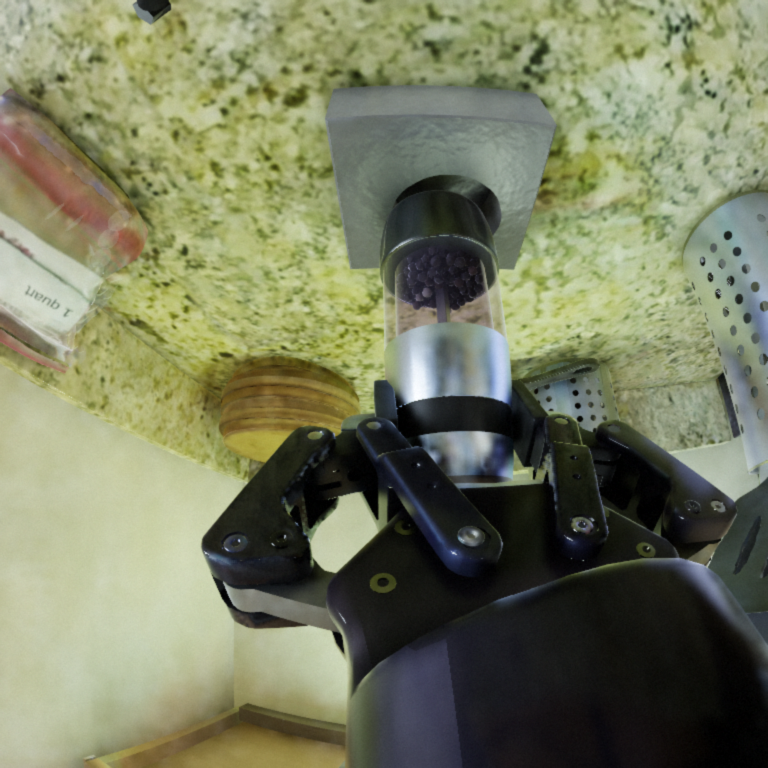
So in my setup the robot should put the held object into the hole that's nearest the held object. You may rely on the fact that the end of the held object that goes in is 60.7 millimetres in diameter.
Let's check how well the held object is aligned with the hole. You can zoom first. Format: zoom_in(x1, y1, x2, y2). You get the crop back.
zoom_in(150, 110, 600, 560)
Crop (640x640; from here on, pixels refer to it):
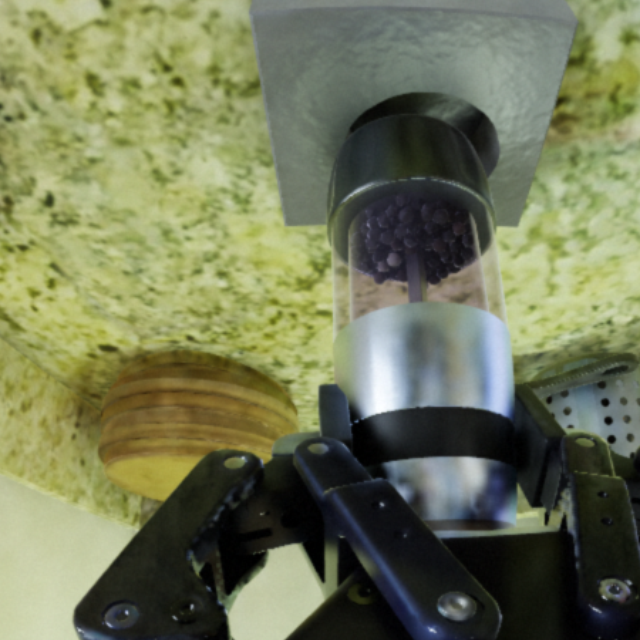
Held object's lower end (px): [405, 164]
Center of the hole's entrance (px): [421, 155]
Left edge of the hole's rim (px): [343, 163]
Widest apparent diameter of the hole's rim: 158 px
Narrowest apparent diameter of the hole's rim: 115 px
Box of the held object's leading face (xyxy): [335, 111, 474, 209]
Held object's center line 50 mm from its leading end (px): [415, 268]
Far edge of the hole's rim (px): [426, 207]
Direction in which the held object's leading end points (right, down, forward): [0.00, -0.92, 0.39]
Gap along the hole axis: 3 mm
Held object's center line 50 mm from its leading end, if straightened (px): [414, 265]
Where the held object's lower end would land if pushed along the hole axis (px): [404, 159]
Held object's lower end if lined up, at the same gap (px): [422, 160]
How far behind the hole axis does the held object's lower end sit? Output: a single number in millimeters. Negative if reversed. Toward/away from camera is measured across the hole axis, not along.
1
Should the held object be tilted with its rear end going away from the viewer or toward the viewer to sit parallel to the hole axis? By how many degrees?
Toward, 2°
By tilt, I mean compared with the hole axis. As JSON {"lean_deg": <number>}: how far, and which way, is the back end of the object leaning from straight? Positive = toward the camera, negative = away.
{"lean_deg": -2}
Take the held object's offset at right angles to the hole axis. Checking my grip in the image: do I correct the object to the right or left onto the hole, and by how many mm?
Right, 7 mm
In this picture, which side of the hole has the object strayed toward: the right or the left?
It has strayed toward the left.
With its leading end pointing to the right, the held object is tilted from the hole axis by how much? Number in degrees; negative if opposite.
0
